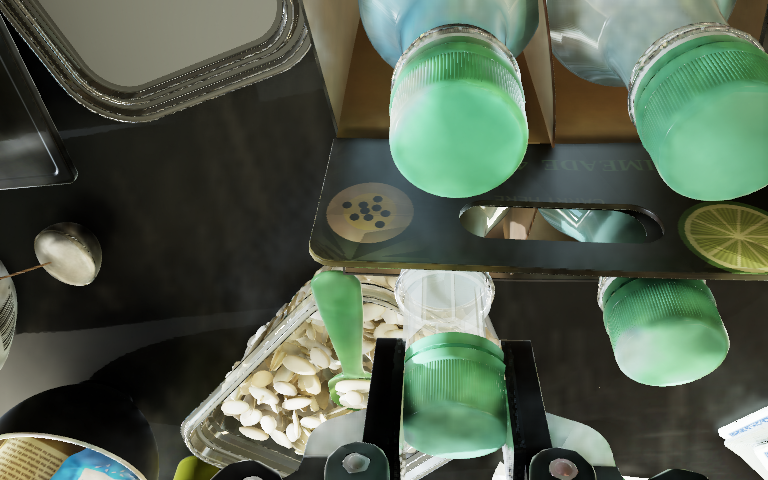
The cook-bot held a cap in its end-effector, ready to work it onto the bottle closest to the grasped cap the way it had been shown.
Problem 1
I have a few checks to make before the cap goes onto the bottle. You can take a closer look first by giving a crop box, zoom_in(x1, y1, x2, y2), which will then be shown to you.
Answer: zoom_in(370, 270, 580, 480)
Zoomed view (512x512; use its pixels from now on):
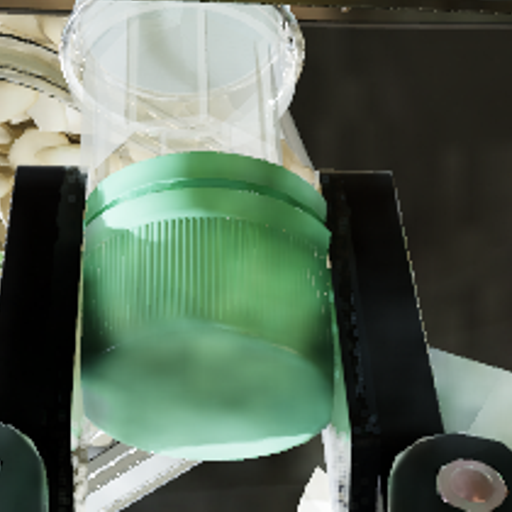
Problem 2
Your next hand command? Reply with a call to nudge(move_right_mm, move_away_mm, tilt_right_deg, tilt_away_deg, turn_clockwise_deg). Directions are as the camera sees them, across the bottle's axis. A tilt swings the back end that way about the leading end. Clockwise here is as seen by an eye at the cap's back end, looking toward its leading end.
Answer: nudge(-2.1, -2.4, 0, -5, 0)
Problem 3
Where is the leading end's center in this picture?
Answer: (204, 224)
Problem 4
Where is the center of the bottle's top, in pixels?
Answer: (182, 184)
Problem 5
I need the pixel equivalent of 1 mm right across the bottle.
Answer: 10.1
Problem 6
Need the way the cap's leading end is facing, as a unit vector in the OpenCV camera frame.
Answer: [0.06, -0.71, 0.70]
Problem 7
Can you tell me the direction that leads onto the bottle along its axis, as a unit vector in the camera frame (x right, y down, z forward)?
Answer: [0.06, -0.65, 0.75]
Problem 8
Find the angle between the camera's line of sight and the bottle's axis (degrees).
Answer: 50
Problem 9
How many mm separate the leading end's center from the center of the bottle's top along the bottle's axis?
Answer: 3.2 mm
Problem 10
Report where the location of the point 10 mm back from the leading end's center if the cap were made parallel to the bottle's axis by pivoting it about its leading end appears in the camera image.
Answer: (207, 309)
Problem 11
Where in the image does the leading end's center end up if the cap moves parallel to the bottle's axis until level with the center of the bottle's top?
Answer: (204, 199)
